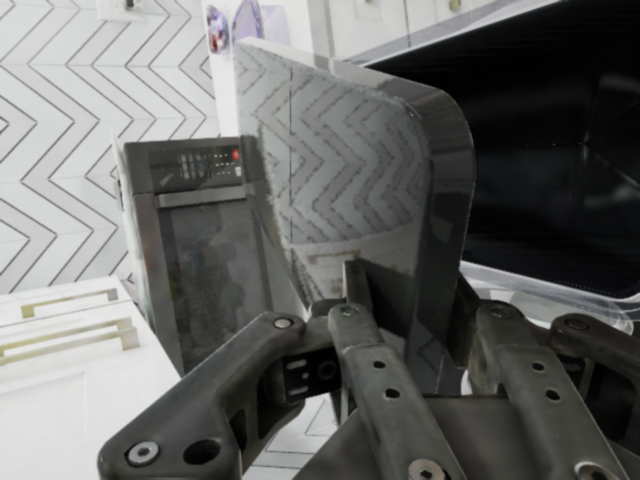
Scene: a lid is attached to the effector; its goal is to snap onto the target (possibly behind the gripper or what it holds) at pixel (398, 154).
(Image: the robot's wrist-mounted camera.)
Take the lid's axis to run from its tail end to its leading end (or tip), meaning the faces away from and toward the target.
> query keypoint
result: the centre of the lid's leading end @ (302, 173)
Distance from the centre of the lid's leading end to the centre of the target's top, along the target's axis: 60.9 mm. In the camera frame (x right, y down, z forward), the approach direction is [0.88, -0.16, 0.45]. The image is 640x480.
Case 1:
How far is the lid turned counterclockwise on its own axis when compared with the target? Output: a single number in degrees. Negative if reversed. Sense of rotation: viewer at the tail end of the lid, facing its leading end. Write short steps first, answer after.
Across its leading end, its midline runs from (301, 49) to (302, 270)
Matched to the target, that would run from (291, 52) to (311, 281)
So it's rolled about 16° clockwise
Answer: -16

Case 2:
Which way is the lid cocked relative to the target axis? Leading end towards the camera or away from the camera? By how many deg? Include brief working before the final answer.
Leading end at (302, 173)
10 mm back along its center line: (285, 174)
If it were straight, that would be at (286, 174)
The difference has a component of 1.2 px away from the camera
At about 0.71 px/mm, that's 1.2 / 0.71 = 1.7 mm
Its tail end leans asin(1.7 / 10) = 10° that way, so its leading end points towards the camera
Answer: towards, 10°

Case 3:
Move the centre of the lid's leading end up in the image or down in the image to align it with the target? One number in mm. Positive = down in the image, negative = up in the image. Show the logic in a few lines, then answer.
Leading end at (302, 173), target at (398, 154)
Gap along the axis ≈ 60.9 mm
Pushed straight on, it lands at (386, 164)
Its miss has a component of 8.9 px down in the image
Scale that way ≈ 1.6 px/mm
Offset = 8.9 / 1.6 = 5.6 mm
Answer: -5.6

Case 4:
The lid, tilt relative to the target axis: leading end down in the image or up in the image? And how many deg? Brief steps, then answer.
Leading end at (302, 173)
10 mm back along its center line: (285, 174)
If it were straight, that would be at (286, 174)
The difference has a component of 0.0 px up in the image
At about 1.76 px/mm, that's 0.0 / 1.76 = 0.0 mm
Its tail end leans asin(0.0 / 10) = 0° that way
Answer: 0°

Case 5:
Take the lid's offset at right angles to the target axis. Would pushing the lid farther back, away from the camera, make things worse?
Yes

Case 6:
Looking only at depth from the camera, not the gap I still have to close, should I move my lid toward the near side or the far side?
Toward the near side.

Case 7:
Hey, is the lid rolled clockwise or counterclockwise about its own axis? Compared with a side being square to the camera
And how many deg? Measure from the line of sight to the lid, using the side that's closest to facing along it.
clockwise, 20°
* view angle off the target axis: 52°
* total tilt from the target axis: 10°
